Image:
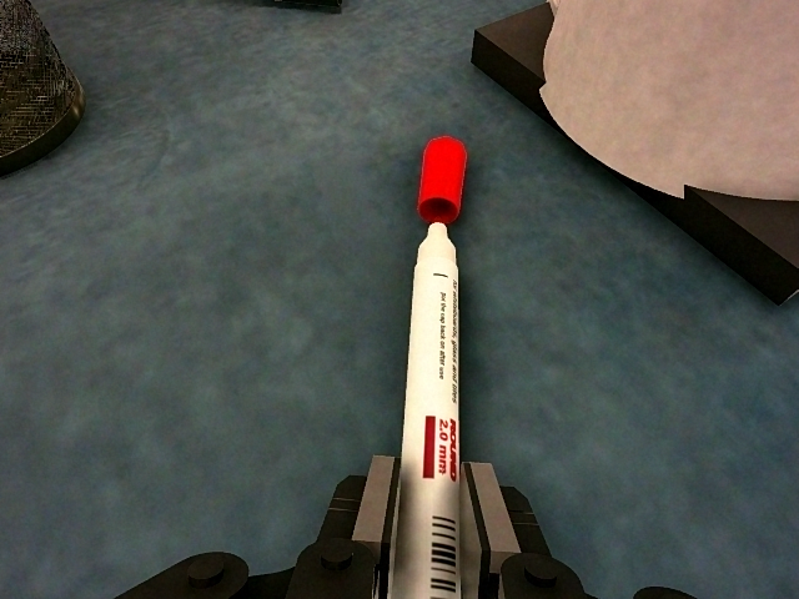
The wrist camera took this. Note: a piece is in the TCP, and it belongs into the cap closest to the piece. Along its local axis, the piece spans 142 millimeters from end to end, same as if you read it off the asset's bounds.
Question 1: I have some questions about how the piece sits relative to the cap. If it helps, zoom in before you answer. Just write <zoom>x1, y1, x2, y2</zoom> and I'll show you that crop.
<zoom>360, 160, 490, 290</zoom>
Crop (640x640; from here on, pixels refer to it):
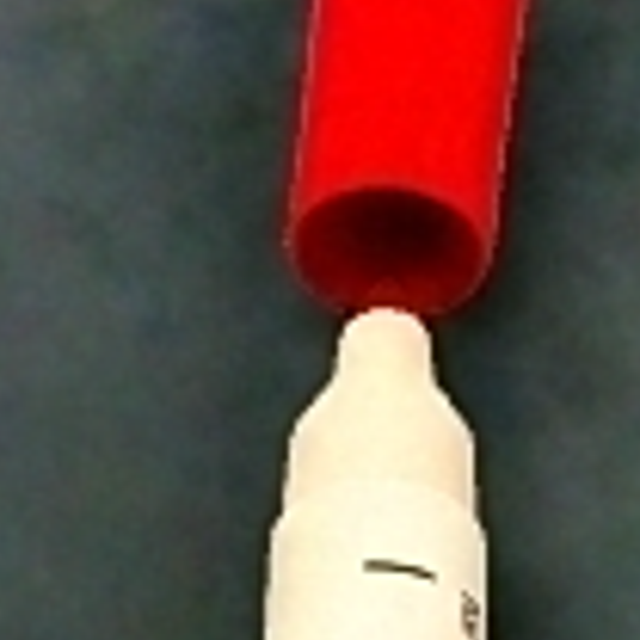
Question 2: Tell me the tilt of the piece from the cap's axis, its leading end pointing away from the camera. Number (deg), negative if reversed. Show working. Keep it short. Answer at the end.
Leading end at (386, 286)
20 mm back along its center line: (380, 483)
If it were straight, that would be at (360, 499)
The difference has a component of 16.3 px towards the camera
At about 8.95 px/mm, that's 16.3 / 8.95 = 1.8 mm
Its tail end leans asin(1.8 / 20) = 5° that way, so its leading end points away from the camera
So: +5
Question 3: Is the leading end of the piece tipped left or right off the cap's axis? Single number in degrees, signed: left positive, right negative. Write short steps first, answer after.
Leading end at (386, 286)
20 mm back along its center line: (380, 483)
If it were straight, that would be at (360, 499)
The difference has a component of 17.3 px right
At about 14.46 px/mm, that's 17.3 / 14.46 = 1.2 mm
Its tail end leans asin(1.2 / 20) = 3° that way, so its leading end points left
So: +3
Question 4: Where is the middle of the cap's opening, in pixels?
(388, 252)
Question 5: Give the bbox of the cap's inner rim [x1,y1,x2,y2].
[299, 188, 478, 314]
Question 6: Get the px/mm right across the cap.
13.4
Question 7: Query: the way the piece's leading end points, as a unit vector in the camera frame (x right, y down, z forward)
[0.07, -0.78, 0.62]
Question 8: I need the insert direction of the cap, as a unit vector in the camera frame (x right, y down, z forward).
[0.13, -0.83, 0.55]
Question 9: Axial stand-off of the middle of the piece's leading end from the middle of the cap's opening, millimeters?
3.5 mm
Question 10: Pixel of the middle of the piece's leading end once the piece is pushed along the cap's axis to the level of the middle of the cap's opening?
(391, 251)
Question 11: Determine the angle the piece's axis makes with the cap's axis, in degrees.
6
